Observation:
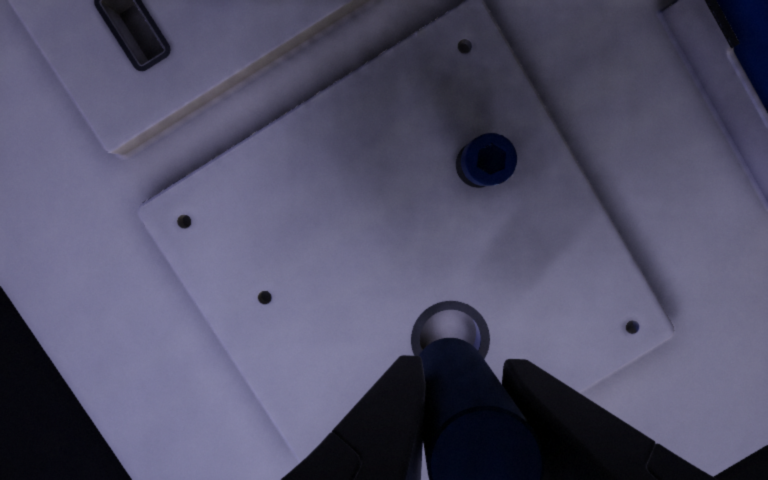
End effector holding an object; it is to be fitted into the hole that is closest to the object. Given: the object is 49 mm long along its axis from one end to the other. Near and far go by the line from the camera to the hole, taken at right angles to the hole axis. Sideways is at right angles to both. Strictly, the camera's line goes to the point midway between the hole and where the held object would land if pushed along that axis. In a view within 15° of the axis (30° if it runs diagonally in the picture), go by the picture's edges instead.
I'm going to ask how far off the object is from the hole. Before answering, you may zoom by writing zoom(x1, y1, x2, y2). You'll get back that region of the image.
zoom(290, 190, 580, 480)
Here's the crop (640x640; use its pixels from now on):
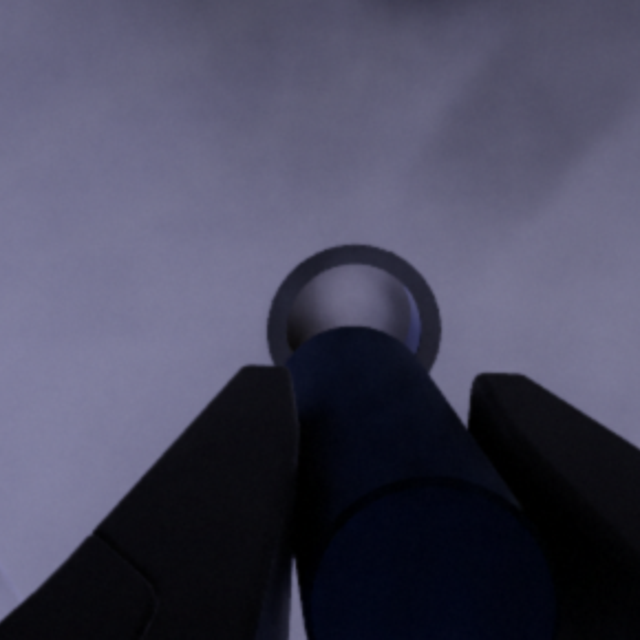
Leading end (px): [352, 404]
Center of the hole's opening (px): [354, 330]
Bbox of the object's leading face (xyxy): [272, 324, 432, 483]
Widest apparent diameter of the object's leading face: 160 px
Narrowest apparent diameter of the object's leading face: 157 px
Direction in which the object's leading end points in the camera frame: [0.01, -0.02, 1.00]
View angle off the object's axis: 15 degrees
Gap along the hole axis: 32.4 mm
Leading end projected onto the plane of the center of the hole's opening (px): [319, 325]
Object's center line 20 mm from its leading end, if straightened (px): [382, 476]
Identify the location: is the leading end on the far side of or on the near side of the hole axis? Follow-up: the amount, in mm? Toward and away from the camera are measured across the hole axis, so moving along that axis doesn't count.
Near side, 2.5 mm
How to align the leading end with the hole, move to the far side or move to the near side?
Far side
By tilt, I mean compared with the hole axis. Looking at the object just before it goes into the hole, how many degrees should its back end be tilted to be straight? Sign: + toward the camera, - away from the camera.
-3°
